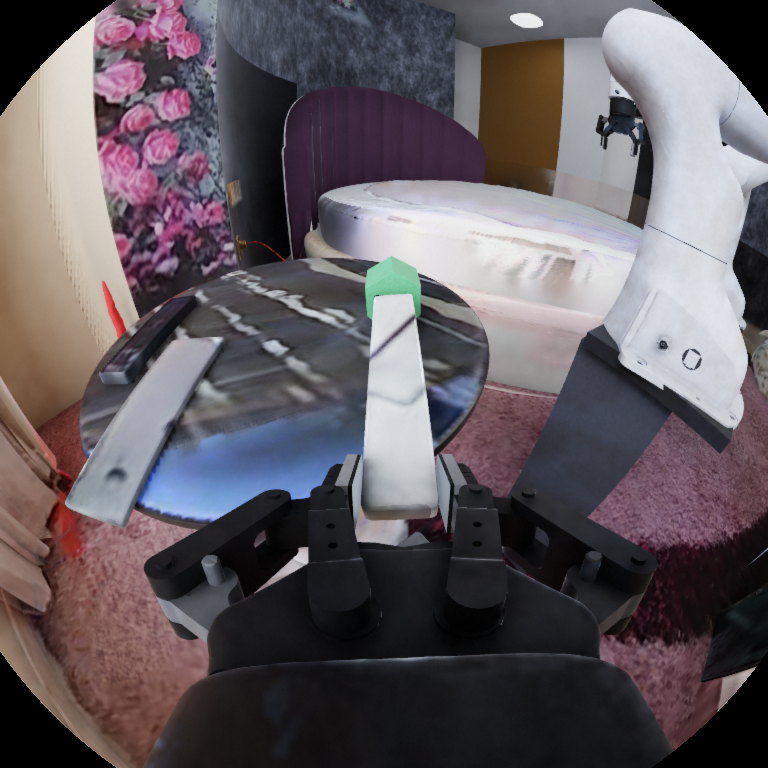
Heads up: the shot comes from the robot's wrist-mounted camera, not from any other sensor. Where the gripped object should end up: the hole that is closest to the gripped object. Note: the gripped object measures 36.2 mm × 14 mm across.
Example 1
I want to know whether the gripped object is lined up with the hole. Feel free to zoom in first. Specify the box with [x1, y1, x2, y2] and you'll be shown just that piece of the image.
[320, 270, 450, 400]
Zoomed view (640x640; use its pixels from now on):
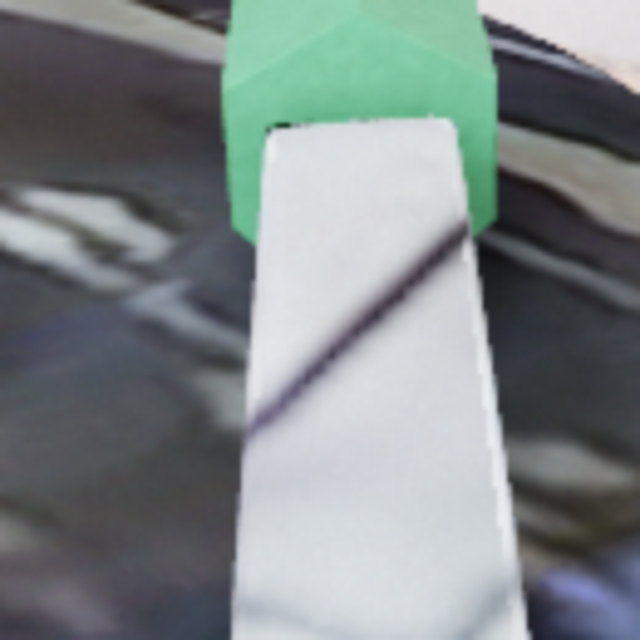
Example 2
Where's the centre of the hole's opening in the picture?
(362,155)
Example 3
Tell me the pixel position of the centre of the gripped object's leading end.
(362,149)
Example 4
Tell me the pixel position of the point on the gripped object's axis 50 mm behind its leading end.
(367,283)
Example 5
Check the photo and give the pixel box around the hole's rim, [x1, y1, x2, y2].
[265, 117, 458, 193]
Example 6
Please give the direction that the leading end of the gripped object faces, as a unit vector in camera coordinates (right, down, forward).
[0.01, -0.66, 0.75]
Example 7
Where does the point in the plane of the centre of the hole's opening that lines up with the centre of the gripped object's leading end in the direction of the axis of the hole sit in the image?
(361,143)
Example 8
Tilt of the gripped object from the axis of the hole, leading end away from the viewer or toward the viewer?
Toward
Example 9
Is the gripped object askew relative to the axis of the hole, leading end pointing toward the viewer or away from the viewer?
Toward
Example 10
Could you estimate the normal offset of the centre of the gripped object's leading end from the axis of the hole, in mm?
3 mm
